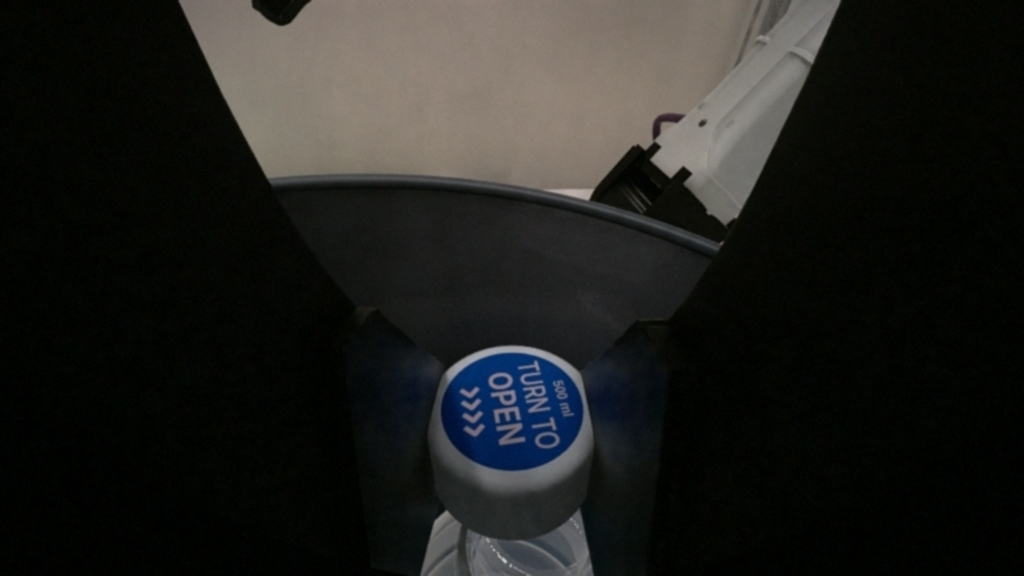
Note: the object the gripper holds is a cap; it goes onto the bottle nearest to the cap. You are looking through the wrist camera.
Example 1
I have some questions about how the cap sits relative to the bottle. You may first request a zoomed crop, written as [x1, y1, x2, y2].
[390, 246, 720, 576]
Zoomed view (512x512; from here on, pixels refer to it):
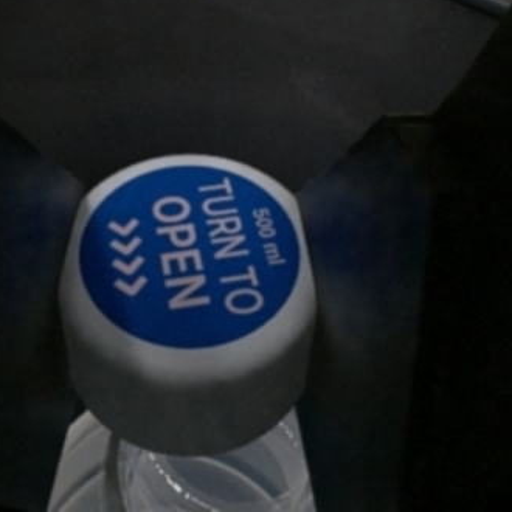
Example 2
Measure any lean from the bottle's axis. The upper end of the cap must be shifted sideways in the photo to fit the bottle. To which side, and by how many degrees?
Right, 5°
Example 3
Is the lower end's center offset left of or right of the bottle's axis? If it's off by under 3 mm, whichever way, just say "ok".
Left
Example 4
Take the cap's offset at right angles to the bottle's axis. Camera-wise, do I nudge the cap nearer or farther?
nearer
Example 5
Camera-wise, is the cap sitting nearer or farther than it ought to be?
farther
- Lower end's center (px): [189, 327]
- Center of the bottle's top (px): [237, 404]
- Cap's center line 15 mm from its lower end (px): [189, 254]
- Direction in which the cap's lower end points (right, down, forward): [0.00, 0.78, 0.63]
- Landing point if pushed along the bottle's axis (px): [186, 347]
